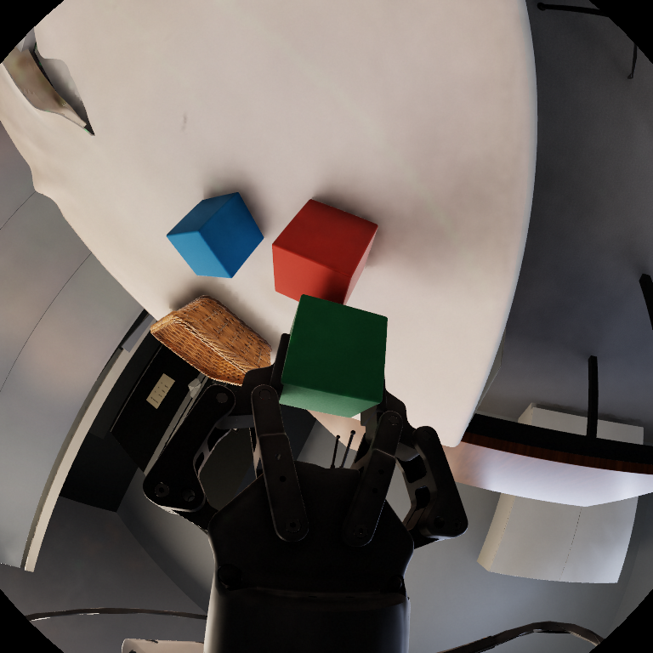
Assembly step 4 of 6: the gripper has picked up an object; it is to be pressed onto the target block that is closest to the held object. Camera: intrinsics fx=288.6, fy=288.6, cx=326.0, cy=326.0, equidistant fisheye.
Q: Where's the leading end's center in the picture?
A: (334, 324)
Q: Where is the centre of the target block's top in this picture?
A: (307, 285)
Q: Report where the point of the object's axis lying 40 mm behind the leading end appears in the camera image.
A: (324, 386)
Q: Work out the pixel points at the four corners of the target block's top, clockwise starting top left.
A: (270, 243), (351, 277), (338, 320), (274, 291)
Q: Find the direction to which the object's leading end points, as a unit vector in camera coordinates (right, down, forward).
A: [0.15, -0.86, 0.48]
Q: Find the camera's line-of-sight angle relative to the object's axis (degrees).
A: 60°
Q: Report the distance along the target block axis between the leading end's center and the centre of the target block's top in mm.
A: 11.9 mm
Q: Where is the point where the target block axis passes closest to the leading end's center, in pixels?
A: (298, 299)
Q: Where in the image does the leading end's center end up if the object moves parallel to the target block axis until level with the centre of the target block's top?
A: (342, 309)
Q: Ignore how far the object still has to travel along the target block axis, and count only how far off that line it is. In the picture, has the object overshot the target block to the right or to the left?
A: It has overshot to the right.
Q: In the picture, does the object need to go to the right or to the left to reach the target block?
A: It needs to go to the left.
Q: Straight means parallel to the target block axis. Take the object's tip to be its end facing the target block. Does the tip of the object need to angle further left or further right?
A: Further right
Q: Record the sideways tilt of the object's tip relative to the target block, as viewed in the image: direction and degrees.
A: Left, 15°
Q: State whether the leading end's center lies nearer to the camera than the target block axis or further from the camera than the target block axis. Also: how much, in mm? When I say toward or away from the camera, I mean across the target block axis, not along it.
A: Further, 4.9 mm
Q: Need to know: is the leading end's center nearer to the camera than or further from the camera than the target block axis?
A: Further
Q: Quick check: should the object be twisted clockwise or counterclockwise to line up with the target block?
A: counterclockwise
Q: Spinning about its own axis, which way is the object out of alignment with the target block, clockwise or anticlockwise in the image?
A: It's out clockwise.
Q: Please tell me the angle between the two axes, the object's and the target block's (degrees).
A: 16°
